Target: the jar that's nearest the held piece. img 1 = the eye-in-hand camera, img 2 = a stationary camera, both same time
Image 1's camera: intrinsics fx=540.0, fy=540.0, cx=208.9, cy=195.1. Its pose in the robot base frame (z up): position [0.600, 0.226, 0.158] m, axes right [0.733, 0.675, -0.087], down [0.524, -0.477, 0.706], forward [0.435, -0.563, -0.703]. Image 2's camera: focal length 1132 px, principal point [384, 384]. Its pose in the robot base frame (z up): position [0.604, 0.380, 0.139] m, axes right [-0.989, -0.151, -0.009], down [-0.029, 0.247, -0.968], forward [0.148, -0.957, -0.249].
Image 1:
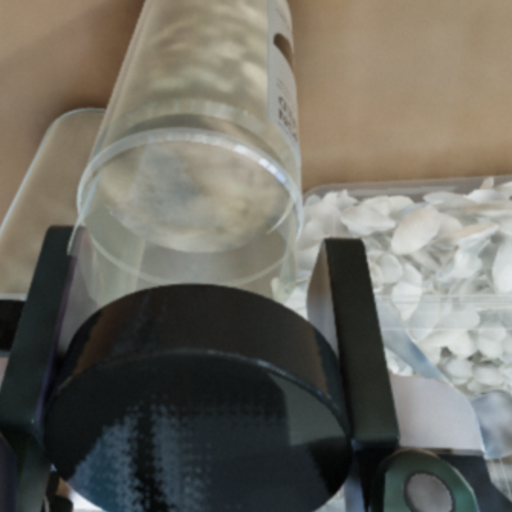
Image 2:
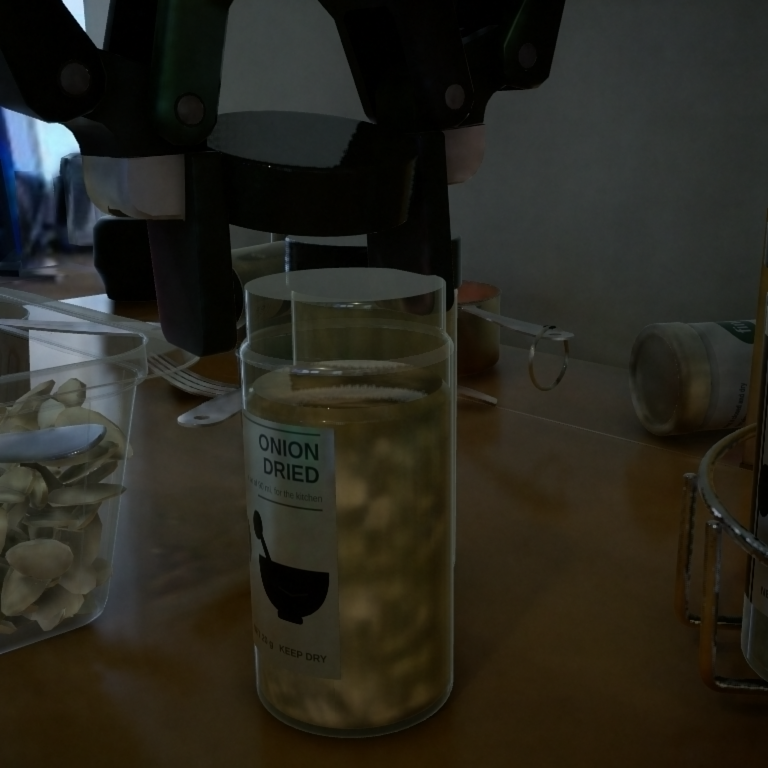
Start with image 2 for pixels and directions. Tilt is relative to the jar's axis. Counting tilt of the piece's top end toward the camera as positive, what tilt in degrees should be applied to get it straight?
-11.7°
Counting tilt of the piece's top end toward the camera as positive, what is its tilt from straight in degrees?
11.7°
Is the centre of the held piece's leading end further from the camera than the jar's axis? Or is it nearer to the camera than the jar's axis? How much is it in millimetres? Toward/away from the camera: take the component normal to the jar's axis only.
Further, 5 mm
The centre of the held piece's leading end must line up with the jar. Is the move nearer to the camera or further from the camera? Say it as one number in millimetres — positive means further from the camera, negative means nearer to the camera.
-5
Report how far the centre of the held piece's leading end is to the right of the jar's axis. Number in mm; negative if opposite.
-9
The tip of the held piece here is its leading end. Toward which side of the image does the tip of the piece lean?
Left
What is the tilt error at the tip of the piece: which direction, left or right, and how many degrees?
Left, 5.3°
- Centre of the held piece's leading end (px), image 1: [202, 386]
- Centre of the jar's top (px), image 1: [181, 274]
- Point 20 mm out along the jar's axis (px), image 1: [164, 385]
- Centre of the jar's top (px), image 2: [345, 282]
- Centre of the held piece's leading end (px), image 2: [299, 200]
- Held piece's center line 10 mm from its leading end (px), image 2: [302, 149]
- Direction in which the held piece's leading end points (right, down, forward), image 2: [-0.10, 0.90, 0.43]
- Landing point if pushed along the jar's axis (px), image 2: [301, 279]
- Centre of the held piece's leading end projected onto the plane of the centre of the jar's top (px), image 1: [210, 304]
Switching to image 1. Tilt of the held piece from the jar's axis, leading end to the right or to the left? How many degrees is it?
Left, 0.2°
